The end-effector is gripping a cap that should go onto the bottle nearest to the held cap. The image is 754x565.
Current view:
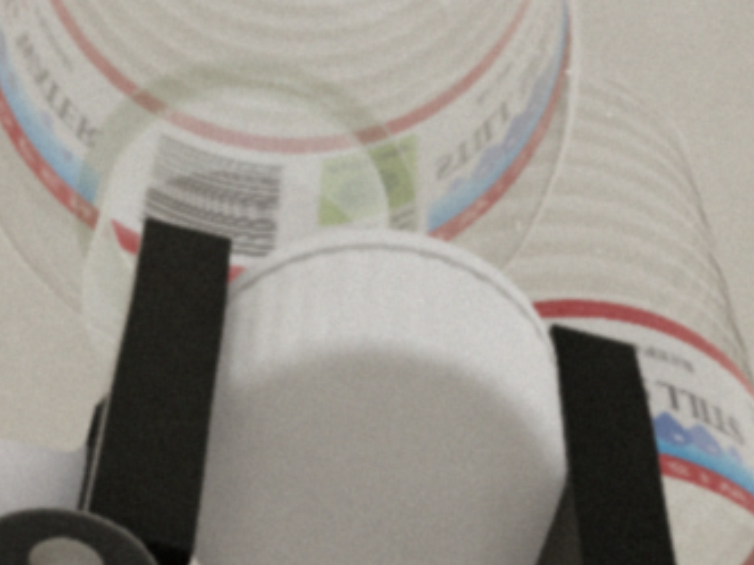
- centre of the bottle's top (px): (246, 223)
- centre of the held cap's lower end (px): (373, 390)
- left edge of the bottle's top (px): (72, 208)
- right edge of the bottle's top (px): (418, 238)
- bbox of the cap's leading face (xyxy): [187, 229, 557, 535]
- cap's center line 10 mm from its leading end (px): (371, 467)
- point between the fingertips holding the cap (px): (357, 397)
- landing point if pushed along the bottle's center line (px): (376, 243)
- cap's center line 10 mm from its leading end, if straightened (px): (371, 467)

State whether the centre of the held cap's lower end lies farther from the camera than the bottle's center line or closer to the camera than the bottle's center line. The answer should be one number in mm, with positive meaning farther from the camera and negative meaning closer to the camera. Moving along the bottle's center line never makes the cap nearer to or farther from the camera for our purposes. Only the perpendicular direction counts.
1

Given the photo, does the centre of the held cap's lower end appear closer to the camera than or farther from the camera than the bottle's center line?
farther

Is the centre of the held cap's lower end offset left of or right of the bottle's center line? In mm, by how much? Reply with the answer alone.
11 mm right

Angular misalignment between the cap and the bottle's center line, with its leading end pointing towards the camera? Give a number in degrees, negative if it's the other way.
0

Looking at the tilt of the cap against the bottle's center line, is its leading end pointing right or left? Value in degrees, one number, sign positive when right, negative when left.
0
